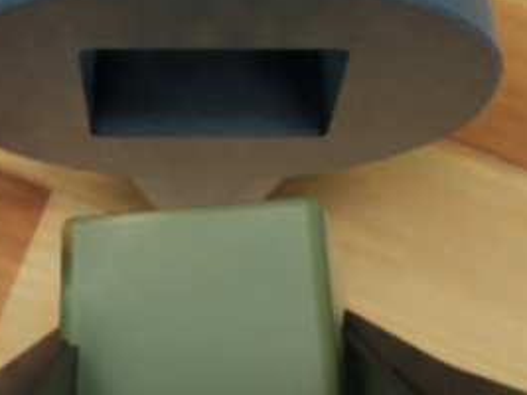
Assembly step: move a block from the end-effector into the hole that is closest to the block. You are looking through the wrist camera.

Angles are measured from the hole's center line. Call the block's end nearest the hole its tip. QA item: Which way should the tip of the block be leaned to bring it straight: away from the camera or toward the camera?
The tip should be leaned 2° away from the camera.

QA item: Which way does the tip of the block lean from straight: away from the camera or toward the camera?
The tip leans 2° toward the camera.

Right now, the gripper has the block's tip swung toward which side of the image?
Left

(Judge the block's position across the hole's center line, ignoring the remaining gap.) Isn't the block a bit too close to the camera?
Yes

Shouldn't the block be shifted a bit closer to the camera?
No

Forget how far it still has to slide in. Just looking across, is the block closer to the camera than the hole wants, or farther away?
closer
